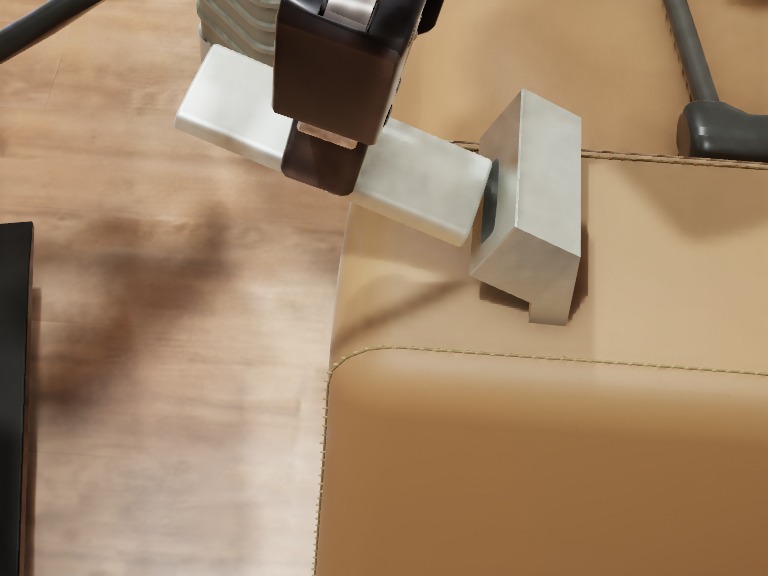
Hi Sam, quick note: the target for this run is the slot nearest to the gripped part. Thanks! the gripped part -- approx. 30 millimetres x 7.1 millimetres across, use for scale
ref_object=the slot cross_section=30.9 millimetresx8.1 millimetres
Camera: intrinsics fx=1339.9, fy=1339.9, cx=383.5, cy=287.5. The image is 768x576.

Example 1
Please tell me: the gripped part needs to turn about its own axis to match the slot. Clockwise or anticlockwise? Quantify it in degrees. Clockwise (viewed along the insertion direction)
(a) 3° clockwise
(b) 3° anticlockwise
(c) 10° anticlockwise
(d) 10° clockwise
c
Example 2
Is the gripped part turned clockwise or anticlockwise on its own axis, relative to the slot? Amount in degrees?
clockwise, 10°
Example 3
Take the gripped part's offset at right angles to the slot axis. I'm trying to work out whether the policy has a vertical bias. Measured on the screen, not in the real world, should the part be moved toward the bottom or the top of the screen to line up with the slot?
Top
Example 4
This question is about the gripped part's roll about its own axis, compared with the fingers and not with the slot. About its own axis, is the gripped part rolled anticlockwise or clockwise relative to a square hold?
clockwise
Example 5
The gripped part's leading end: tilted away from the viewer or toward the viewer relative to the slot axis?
toward
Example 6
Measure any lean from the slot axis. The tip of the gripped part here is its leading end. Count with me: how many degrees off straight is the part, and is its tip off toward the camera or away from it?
14 degrees, toward the camera.
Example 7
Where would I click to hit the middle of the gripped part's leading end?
[479, 202]
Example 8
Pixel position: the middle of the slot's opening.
[490, 199]
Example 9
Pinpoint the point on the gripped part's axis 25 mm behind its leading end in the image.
[399, 168]
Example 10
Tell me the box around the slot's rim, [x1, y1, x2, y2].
[480, 158, 498, 243]
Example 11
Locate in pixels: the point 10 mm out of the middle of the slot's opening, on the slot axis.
[461, 185]
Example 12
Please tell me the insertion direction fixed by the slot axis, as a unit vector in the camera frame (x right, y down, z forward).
[0.87, 0.38, 0.31]
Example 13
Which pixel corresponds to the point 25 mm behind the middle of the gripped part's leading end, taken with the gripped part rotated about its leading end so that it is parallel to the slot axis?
[404, 167]
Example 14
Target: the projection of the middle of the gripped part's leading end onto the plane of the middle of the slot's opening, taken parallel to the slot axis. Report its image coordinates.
[488, 206]
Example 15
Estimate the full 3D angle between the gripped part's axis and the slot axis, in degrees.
15°
